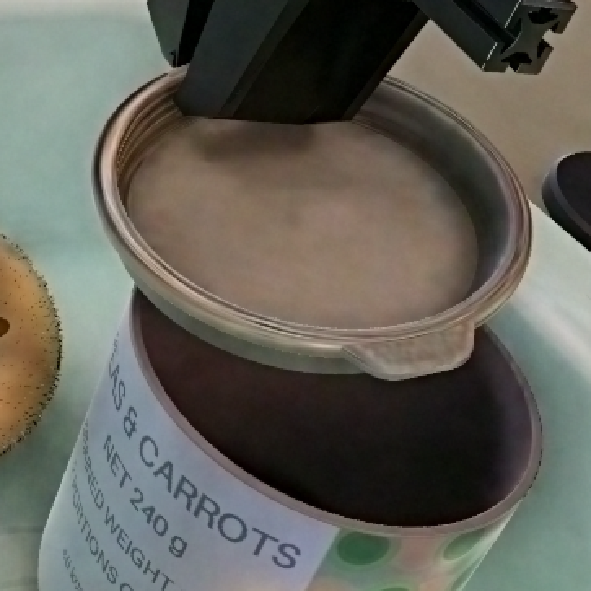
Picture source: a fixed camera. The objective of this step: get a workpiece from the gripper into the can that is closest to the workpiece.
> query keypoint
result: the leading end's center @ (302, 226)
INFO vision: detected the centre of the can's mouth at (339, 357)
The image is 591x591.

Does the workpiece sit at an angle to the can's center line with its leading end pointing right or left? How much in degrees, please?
right, 8°
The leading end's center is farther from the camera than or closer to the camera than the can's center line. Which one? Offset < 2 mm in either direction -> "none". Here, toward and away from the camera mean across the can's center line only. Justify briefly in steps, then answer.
Leading end at (302, 226), can at (339, 357)
Gap along the axis ≈ 8.8 mm
Pushed straight in, it lands at (283, 269)
Its miss has a component of 54.2 px farther from the camera
Scale that way ≈ 3.95 px/mm
Offset = 54.2 / 3.95 = 13.7 mm
So: farther
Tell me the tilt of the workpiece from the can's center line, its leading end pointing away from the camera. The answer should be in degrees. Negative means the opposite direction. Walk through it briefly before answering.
Leading end at (302, 226)
10 mm back along its center line: (314, 176)
If it were straight, that would be at (326, 173)
The difference has a component of 5.6 px closer to the camera
At about 3.46 px/mm, that's 5.6 / 3.46 = 1.6 mm
Its tail end leans asin(1.6 / 10) = 9° that way, so its leading end points farther from the camera
So: 9
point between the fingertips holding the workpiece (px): (226, 92)
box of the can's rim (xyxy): [143, 225, 531, 525]
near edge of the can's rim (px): (283, 492)
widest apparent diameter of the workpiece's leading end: 391 px
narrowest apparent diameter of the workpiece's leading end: 259 px
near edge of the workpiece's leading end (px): (238, 358)
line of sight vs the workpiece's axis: 49°
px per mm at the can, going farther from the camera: 4.2
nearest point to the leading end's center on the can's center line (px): (362, 313)
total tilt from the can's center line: 12°
